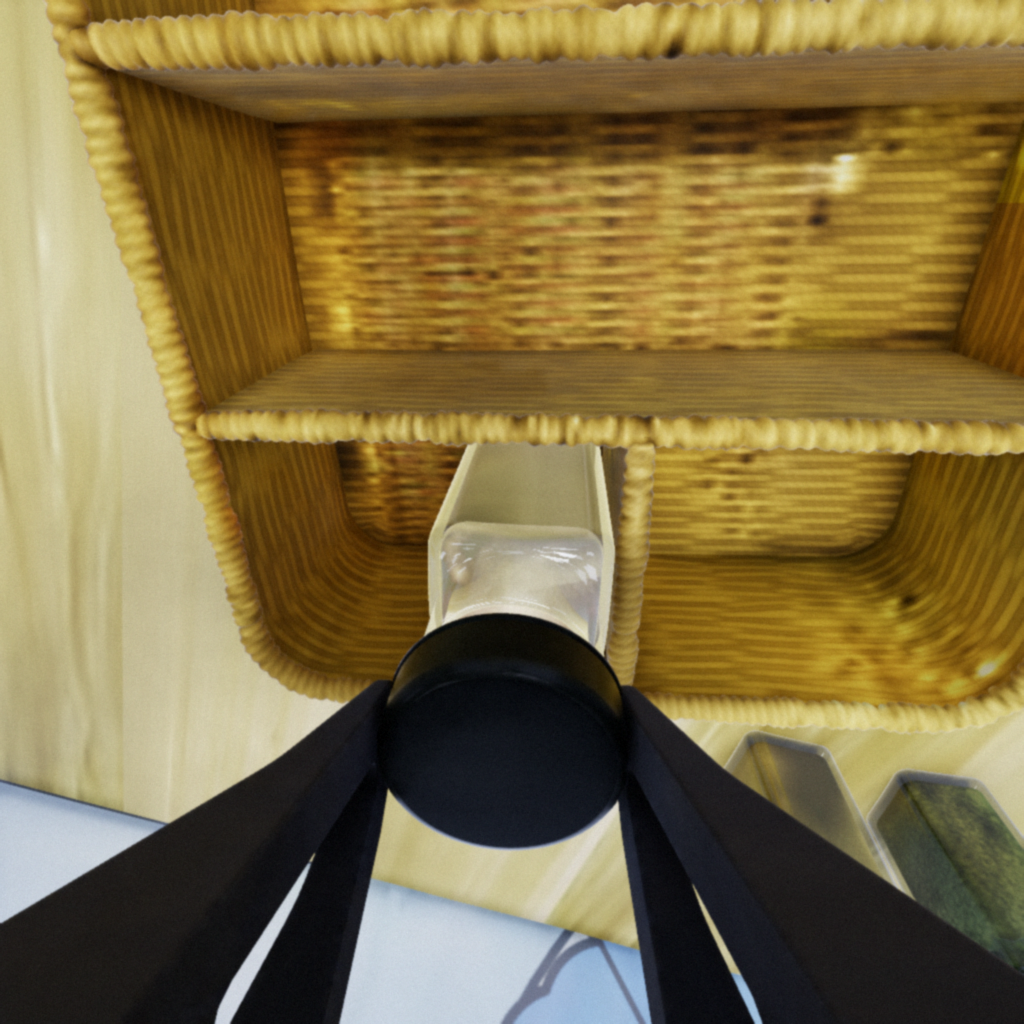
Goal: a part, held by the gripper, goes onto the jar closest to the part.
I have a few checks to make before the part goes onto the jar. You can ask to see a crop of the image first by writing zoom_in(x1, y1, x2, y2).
zoom_in(360, 550, 720, 910)
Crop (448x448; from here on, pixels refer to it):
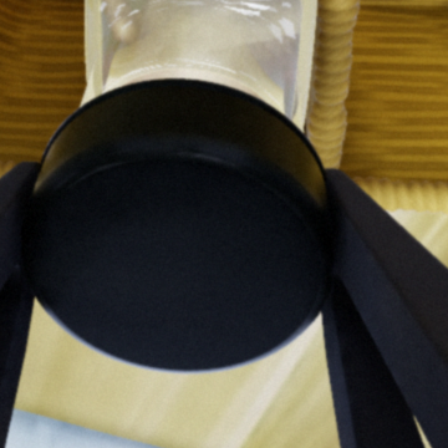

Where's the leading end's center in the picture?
x=182, y=198

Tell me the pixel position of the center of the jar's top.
x=188, y=152

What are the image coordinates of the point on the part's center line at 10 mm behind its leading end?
x=176, y=251

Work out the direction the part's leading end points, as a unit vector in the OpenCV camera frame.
[0.07, -0.41, 0.91]

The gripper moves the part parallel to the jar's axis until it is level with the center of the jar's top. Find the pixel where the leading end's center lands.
x=187, y=153

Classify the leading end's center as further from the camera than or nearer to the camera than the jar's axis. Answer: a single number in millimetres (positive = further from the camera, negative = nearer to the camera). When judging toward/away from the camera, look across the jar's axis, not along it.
0.2

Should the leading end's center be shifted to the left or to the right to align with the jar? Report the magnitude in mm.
right, 0.2 mm

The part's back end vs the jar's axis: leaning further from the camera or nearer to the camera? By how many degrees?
nearer, 4 degrees

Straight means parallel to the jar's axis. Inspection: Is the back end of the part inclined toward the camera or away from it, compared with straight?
The back end is inclined 4° toward the camera.
